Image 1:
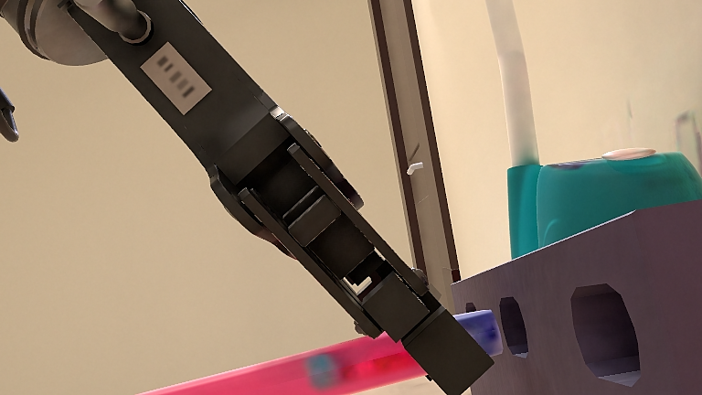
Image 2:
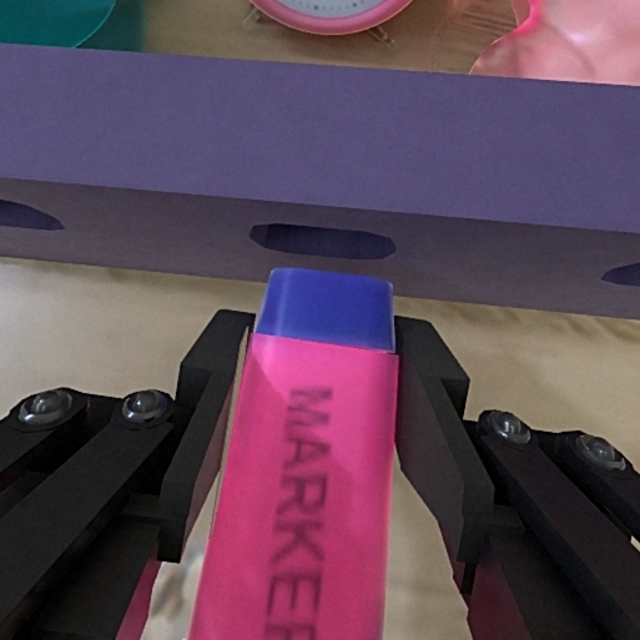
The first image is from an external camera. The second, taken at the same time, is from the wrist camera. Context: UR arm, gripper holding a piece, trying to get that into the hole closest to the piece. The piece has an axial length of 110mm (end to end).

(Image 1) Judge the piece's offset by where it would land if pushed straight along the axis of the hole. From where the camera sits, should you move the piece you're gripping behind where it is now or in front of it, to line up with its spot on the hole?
Behind
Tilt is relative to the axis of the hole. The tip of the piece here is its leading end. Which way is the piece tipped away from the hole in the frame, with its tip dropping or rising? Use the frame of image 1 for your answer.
rising
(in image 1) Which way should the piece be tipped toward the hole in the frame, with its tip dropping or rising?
dropping
